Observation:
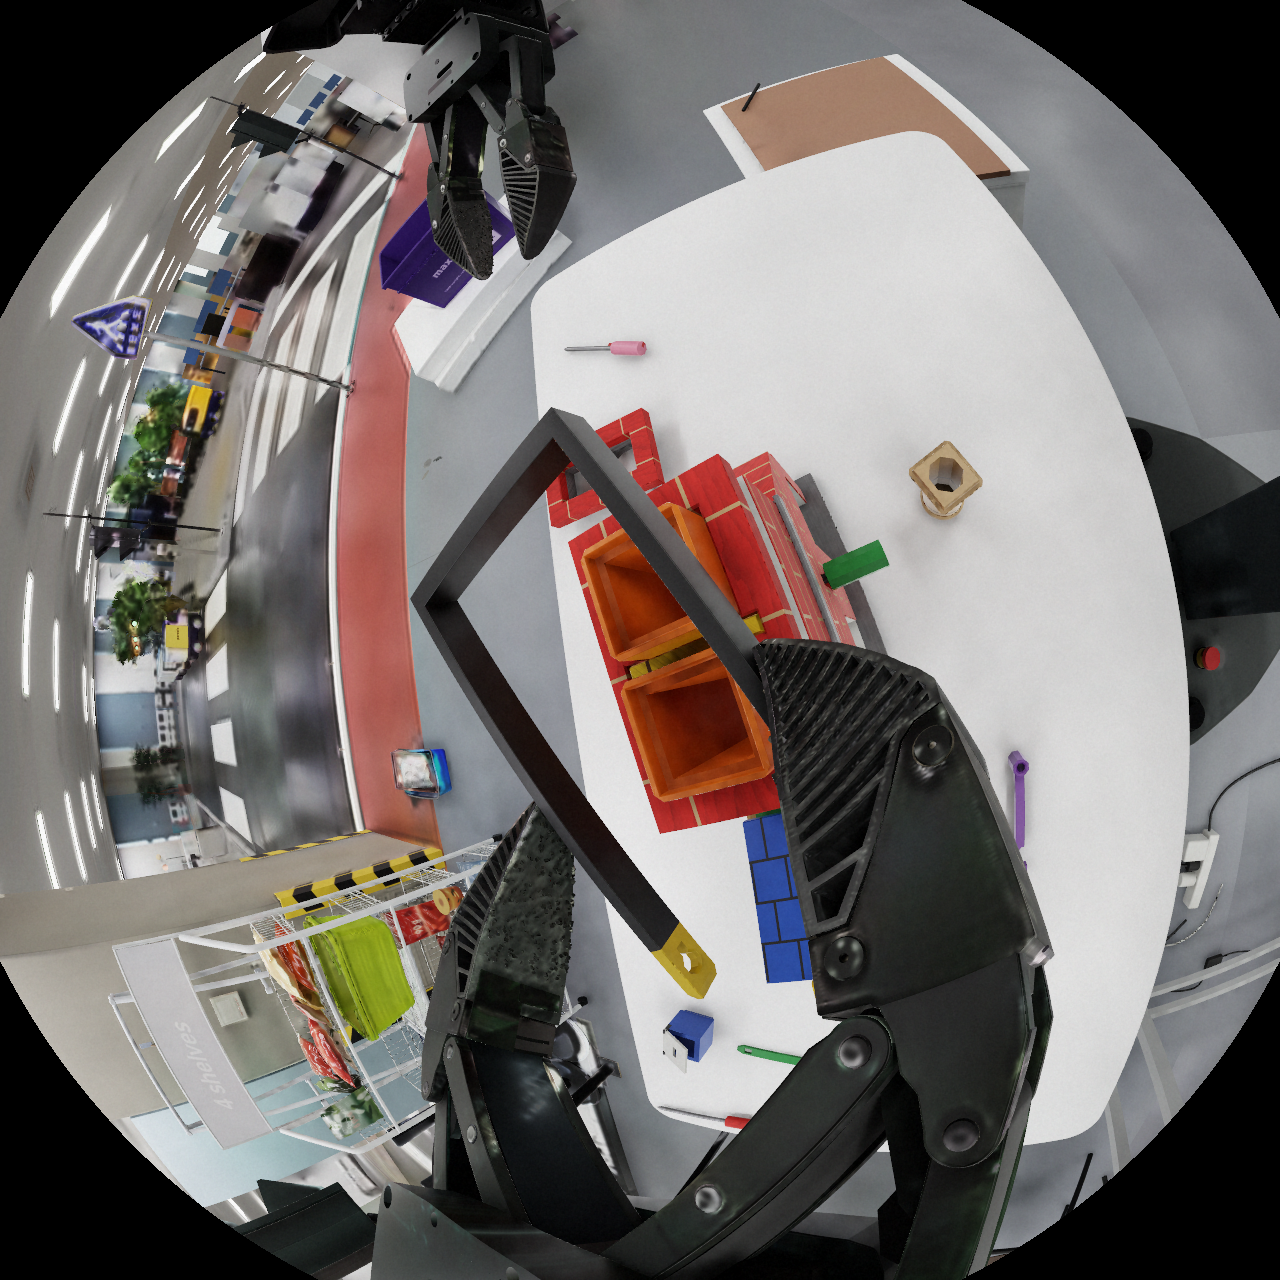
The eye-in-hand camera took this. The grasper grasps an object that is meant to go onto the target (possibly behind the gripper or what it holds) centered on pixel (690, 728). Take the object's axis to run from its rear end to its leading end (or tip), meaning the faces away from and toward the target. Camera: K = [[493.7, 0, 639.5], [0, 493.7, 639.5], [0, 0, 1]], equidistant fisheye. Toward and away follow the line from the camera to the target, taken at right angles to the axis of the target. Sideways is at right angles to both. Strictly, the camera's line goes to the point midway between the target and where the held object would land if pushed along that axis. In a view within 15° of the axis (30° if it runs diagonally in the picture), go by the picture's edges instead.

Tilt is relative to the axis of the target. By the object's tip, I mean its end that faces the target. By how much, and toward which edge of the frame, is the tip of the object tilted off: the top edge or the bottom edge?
11° toward the top edge

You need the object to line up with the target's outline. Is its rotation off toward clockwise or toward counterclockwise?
It's off toward counterclockwise.

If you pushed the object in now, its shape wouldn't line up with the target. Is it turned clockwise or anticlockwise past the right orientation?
It's turned anticlockwise past it.

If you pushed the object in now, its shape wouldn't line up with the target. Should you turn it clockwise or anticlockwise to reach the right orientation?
Turn it clockwise.

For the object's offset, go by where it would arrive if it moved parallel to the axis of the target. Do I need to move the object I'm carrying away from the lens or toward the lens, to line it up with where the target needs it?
I need to move it away from the lens.

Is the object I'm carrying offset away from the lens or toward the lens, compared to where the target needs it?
It's offset toward the lens.

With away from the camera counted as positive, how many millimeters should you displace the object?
2.6 mm
